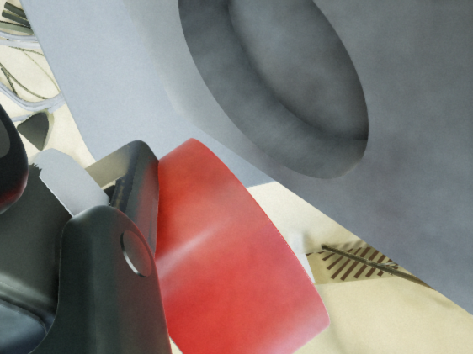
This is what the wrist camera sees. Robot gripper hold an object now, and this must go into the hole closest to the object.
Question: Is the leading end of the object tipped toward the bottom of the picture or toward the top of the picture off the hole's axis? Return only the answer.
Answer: Down
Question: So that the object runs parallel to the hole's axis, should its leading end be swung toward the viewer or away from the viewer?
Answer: Away
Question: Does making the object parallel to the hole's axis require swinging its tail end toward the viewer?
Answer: Yes
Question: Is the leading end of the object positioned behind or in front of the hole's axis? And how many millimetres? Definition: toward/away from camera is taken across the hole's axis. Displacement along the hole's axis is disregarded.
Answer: Behind, 11 mm
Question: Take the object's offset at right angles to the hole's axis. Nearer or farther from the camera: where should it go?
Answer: nearer
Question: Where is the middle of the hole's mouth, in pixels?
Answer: (260, 82)
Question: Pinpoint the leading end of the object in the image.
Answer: (253, 230)
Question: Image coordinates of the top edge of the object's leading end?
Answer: (189, 140)
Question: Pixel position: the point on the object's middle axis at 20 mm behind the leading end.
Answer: (183, 280)
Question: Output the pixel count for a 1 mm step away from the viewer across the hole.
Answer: 2.5
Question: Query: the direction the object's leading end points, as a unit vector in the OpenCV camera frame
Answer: [0.81, -0.58, 0.07]
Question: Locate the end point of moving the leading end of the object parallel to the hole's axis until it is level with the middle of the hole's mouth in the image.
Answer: (312, 176)
